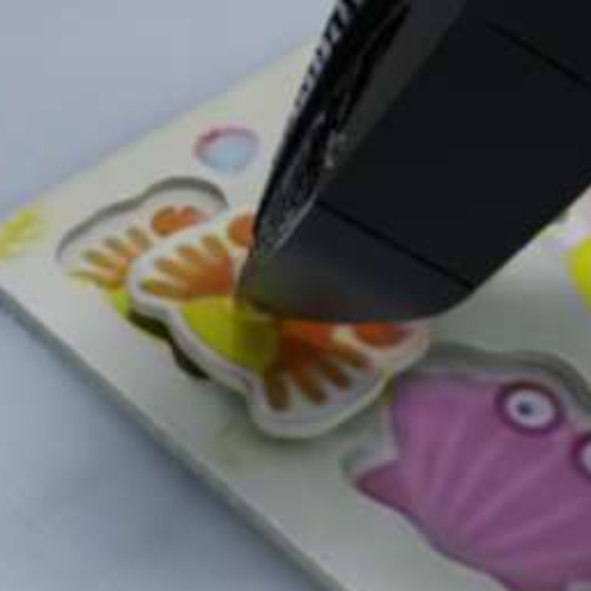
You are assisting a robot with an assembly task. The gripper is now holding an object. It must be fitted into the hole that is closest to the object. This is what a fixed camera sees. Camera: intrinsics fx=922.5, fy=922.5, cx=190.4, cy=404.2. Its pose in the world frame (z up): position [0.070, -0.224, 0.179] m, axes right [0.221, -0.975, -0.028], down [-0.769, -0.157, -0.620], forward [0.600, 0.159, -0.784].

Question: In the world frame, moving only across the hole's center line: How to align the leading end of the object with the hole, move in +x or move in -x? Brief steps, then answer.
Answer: Move right ≈ -16.5 mm, along [0.18, -0.98, 0.00]
Move away from the camera ≈ 16.7 mm, along [0.98, 0.18, 0.00]
x: -16.5 × 0.18 + 16.7 × 0.98 = 13.4 mm
=> +x
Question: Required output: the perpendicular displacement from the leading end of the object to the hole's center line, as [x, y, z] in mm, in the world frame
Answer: [13.4, 19.3, 0.0]
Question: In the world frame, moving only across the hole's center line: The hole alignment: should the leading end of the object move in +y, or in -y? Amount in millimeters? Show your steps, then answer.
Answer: Move right ≈ -16.5 mm, along [0.18, -0.98, 0.00]
Move away from the camera ≈ 16.7 mm, along [0.98, 0.18, 0.00]
y: -16.5 × -0.98 + 16.7 × 0.18 = 19.2 mm
=> +y, 19.2 mm
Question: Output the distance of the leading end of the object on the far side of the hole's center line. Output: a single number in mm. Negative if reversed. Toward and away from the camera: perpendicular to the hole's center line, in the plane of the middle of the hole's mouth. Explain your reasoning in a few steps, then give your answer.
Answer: Leading end at [273, 313], hole at [197, 266]
Gap along the axis ≈ 2.7 mm
Pushed straight in, it lands at [273, 322]
Its miss has a component of 55.0 px towards the camera
Scale that way ≈ 3.29 px/mm
Offset = 55.0 / 3.29 = 16.7 mm
=> -16.7
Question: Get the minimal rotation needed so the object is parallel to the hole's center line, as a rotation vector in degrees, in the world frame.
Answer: [0, 0, 0]
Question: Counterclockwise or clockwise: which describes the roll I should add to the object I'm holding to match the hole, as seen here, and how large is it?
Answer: Counterclockwise, 2°.
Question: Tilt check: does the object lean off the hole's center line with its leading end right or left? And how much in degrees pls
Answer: 0°
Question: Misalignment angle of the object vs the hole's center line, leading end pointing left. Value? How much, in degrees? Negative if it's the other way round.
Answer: 0
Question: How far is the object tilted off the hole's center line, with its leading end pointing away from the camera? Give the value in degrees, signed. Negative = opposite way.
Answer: 0
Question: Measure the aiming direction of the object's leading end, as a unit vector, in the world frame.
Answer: [0.00, 0.00, -1.00]
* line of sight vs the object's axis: 44°
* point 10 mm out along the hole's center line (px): [196, 232]
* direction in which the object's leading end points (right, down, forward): [0.03, 0.62, 0.78]
